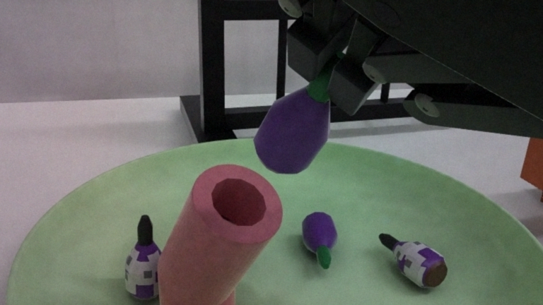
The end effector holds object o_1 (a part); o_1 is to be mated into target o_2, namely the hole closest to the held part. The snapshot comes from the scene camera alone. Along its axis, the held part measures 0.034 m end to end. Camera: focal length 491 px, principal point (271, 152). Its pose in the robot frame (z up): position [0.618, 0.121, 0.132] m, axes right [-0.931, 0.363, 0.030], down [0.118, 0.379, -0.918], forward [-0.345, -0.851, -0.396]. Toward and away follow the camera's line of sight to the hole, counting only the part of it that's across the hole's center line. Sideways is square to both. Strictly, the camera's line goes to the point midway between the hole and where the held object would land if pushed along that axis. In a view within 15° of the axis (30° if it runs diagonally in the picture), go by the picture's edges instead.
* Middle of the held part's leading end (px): (276, 157)
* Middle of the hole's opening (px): (239, 201)
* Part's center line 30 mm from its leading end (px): (333, 70)
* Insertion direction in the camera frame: [-0.38, 0.63, 0.68]
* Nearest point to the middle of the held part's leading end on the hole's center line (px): (275, 140)
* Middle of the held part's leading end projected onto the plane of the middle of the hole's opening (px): (239, 217)
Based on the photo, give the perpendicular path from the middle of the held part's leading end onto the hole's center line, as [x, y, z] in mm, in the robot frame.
[-1.6, -5.0, 2.4]
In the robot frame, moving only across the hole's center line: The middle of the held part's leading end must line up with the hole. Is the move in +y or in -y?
-y
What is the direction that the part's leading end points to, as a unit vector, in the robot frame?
[0.20, -0.48, -0.85]
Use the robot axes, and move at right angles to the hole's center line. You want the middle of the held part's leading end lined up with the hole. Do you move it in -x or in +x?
-x
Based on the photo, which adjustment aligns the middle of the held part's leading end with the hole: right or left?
Left
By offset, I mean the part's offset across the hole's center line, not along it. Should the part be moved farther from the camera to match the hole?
Yes
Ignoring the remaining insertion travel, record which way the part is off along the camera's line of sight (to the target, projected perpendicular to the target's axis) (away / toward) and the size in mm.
Toward, 5.2 mm
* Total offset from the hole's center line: 5.8 mm
